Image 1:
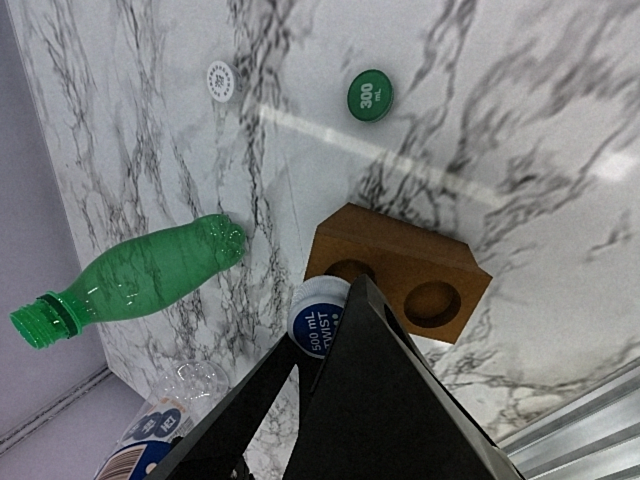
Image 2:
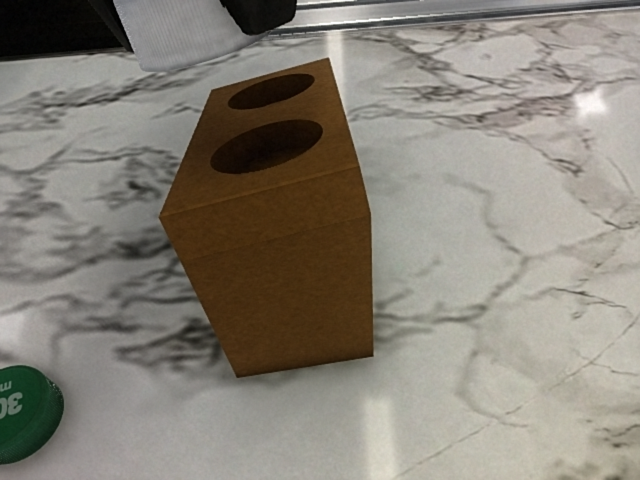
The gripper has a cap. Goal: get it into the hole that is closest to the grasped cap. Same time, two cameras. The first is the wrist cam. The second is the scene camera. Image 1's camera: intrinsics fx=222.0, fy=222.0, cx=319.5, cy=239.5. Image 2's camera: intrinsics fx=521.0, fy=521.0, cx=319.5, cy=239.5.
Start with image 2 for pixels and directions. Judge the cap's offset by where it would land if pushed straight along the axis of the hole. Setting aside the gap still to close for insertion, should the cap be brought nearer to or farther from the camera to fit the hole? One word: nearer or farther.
farther
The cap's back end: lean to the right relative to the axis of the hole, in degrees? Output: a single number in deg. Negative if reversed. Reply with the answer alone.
0
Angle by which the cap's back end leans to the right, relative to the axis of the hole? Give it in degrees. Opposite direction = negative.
0
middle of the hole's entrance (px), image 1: (349, 284)
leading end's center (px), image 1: (326, 305)
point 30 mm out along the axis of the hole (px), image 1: (352, 318)
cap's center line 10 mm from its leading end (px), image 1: (325, 321)
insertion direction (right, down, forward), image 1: [0.07, -0.32, 0.94]
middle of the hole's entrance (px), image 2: (266, 144)
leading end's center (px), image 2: (207, 47)
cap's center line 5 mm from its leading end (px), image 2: (199, 24)
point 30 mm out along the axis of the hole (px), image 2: (228, 32)
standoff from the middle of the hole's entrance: 30.4 mm
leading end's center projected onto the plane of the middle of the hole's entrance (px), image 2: (251, 168)
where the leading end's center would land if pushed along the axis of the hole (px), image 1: (328, 274)
